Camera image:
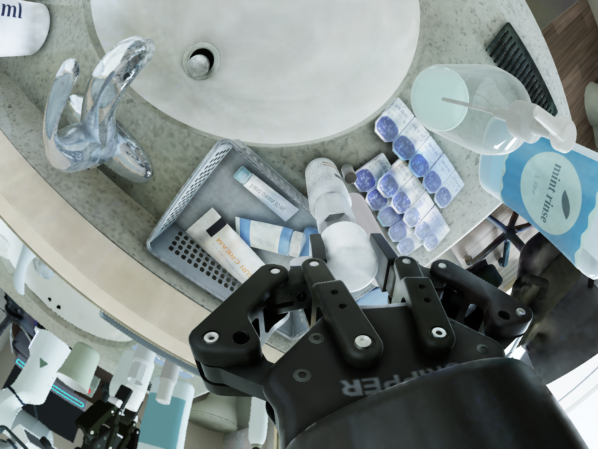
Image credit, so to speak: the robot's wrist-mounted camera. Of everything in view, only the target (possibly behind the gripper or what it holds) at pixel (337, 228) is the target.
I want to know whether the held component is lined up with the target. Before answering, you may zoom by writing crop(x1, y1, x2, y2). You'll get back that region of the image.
crop(280, 170, 410, 300)
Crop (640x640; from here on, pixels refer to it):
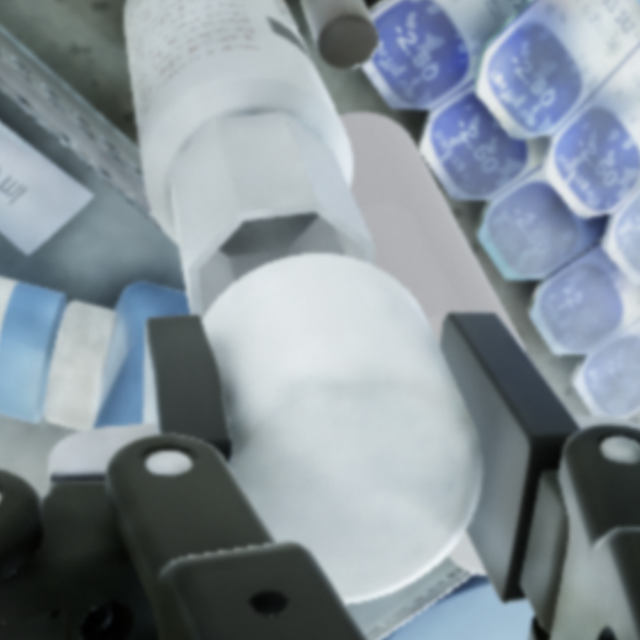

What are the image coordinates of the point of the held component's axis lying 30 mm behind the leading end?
(345, 477)

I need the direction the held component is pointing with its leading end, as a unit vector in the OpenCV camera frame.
[0.00, -0.38, 0.93]

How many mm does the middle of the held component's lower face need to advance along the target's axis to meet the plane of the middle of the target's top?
12.2 mm

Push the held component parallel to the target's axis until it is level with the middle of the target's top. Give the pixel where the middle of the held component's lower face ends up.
(295, 317)

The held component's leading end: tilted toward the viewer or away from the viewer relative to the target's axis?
Away

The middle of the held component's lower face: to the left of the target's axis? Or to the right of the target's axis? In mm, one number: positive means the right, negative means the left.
0.4

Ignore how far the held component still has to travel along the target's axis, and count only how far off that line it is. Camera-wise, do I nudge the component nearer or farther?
nearer

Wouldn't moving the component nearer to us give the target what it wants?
Yes
